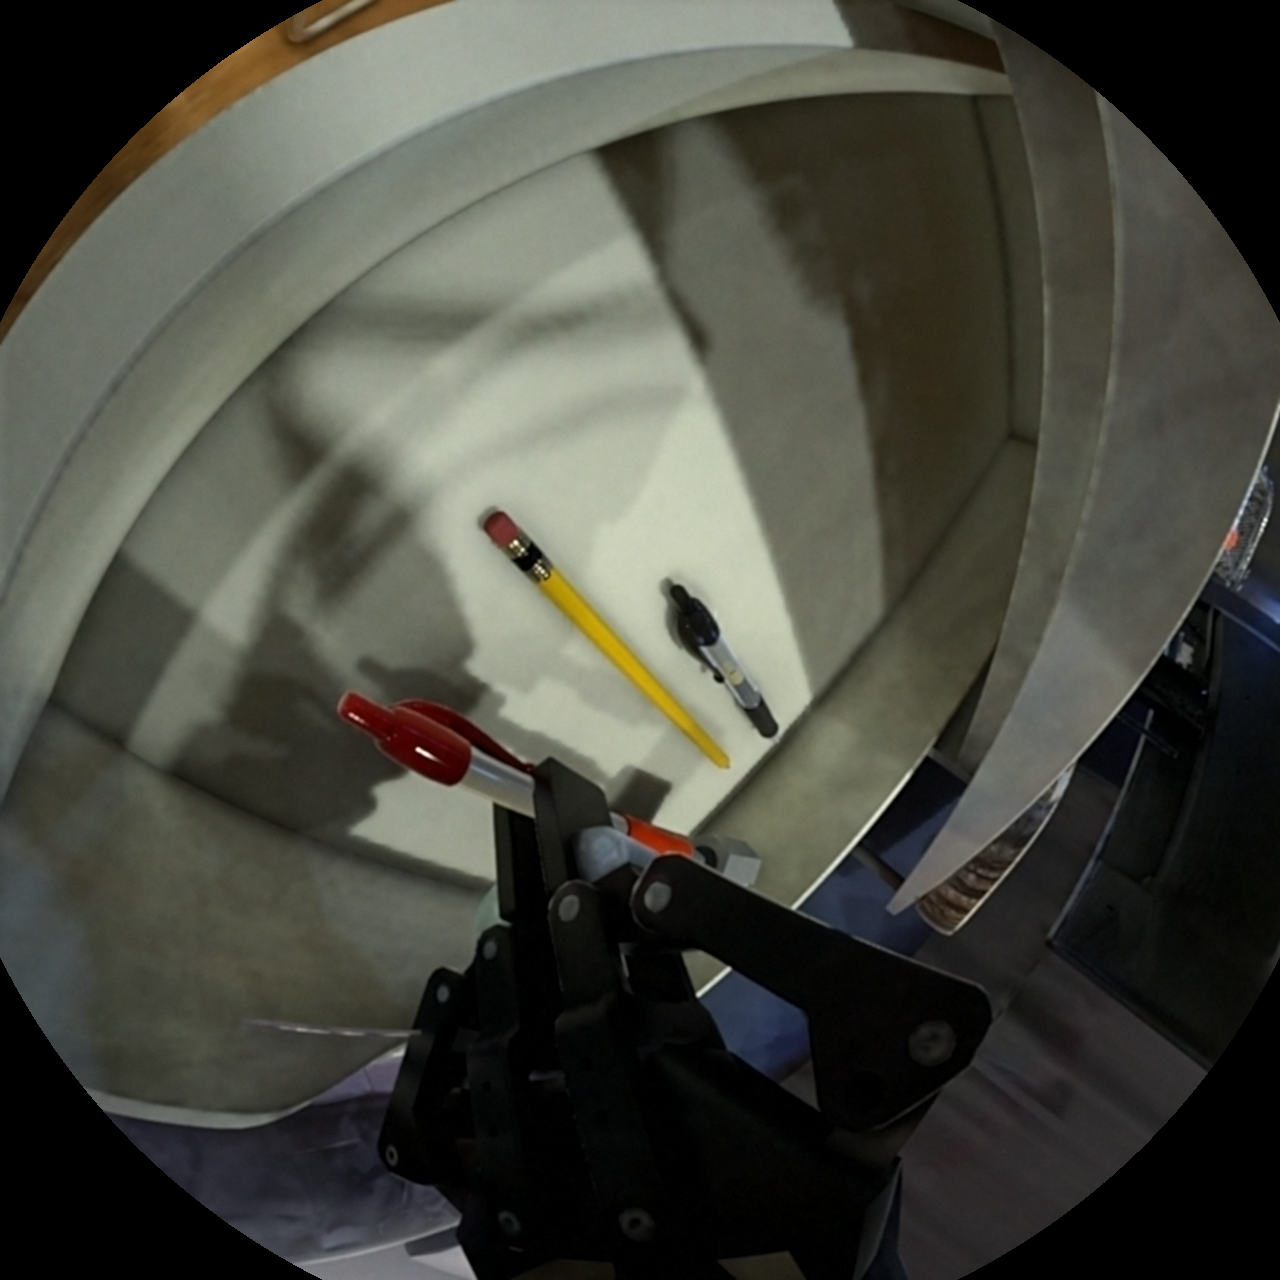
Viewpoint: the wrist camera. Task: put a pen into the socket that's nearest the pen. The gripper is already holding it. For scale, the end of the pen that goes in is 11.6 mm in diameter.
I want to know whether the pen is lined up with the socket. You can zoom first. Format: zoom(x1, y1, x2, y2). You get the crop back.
zoom(650, 820, 750, 920)
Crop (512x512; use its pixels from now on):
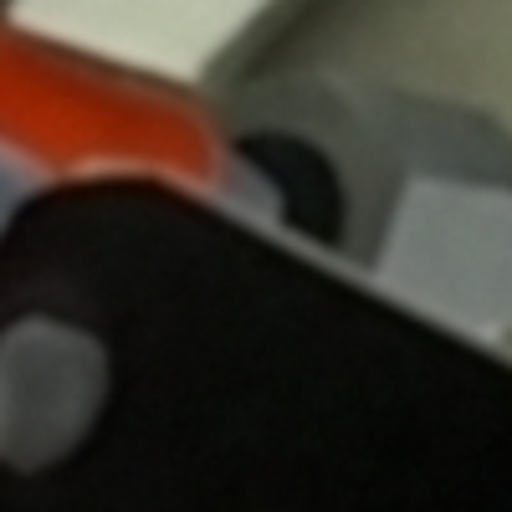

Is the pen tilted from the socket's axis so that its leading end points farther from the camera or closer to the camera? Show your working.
Leading end at (257, 210)
30 mm back along its center line: (52, 139)
If it were straight, that would be at (71, 183)
The difference has a component of 28.1 px farther from the camera
At about 13.35 px/mm, that's 28.1 / 13.35 = 2.1 mm
Its back end leans asin(2.1 / 30) = 4° that way, so its leading end points closer to the camera
Final answer: closer

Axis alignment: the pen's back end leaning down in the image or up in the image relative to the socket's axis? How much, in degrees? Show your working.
Leading end at (257, 210)
30 mm back along its center line: (52, 139)
If it were straight, that would be at (71, 183)
The difference has a component of 40.1 px up in the image
At about 14.81 px/mm, that's 40.1 / 14.81 = 2.7 mm
Its back end leans asin(2.7 / 30) = 5° that way, so its leading end points down in the image
Final answer: 5 degrees up
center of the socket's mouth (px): (268, 210)
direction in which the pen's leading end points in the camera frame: [0.55, 0.51, 0.66]
